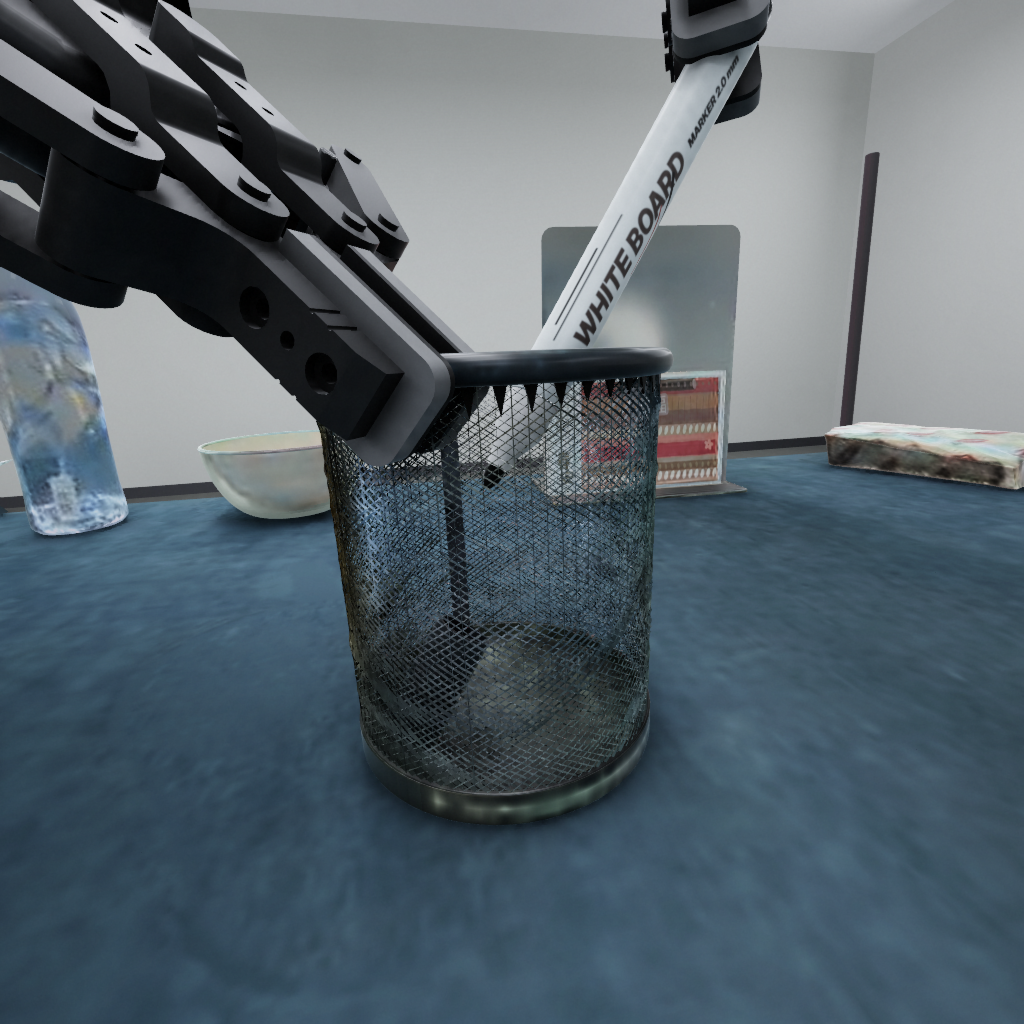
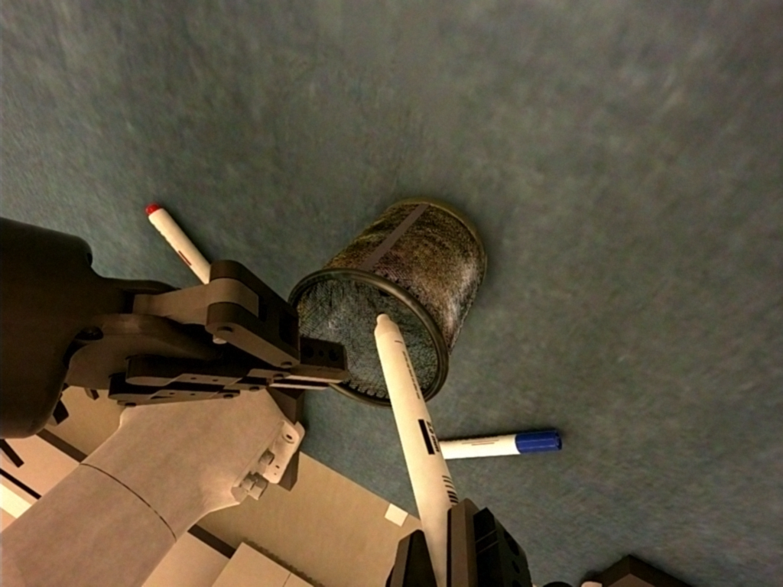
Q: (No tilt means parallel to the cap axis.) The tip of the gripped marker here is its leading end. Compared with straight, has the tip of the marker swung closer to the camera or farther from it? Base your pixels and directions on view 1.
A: closer
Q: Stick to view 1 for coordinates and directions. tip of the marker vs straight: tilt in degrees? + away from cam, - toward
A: -2°
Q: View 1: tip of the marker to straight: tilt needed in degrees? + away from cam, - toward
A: +2°
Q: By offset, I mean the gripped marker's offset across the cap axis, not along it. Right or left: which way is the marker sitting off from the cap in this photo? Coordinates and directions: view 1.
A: left
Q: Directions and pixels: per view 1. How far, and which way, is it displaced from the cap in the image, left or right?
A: 12.3 mm left
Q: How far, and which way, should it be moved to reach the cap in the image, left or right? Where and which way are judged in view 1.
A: 12.3 mm right
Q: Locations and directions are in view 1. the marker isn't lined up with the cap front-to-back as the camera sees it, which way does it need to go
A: forward, toward the camera
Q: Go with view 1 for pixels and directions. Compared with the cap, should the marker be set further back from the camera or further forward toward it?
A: Further forward
